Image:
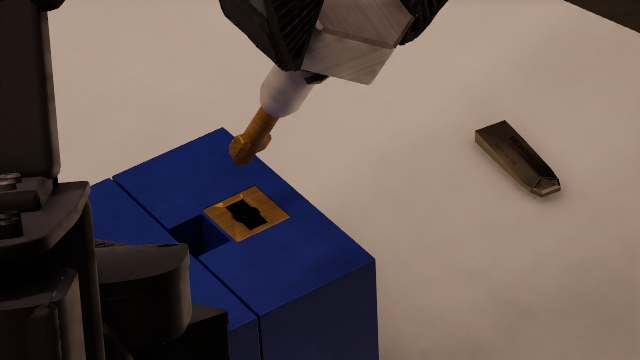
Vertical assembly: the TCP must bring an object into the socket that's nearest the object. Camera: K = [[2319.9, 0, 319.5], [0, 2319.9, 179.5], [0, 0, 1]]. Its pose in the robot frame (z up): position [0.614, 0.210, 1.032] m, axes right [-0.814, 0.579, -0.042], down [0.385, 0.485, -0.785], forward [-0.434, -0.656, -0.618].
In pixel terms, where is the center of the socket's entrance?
x=246, y=213

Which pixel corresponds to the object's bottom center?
x=237, y=161

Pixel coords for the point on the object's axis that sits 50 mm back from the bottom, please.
x=313, y=45

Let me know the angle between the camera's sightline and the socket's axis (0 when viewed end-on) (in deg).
51°

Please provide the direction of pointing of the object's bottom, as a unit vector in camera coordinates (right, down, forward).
[-0.42, 0.61, 0.68]

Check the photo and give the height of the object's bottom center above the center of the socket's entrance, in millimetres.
14 mm

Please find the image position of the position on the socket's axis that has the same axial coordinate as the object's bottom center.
x=243, y=173

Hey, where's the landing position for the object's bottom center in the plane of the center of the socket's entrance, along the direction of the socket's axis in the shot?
x=240, y=201

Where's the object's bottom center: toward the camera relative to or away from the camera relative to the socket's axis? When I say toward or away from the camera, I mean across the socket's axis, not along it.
Away

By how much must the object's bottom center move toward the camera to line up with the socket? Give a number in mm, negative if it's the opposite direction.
5

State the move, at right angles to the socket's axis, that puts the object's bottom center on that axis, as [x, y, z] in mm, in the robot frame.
[1.7, 5.2, 0.0]

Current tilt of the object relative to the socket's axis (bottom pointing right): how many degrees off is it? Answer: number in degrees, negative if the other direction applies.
-26

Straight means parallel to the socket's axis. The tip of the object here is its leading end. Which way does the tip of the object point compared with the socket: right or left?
Left

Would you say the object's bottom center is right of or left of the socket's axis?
Left

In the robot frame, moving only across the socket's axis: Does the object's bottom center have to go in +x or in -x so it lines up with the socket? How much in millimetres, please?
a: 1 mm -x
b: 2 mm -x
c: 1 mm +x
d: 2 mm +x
d

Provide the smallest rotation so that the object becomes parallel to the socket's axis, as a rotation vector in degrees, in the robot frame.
[24, 17, 0]

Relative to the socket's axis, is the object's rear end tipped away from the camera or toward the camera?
Toward

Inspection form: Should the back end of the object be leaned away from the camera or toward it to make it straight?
The back end should be leaned 12° away from the camera.

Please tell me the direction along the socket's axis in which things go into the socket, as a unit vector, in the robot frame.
[0.00, 0.00, -1.00]
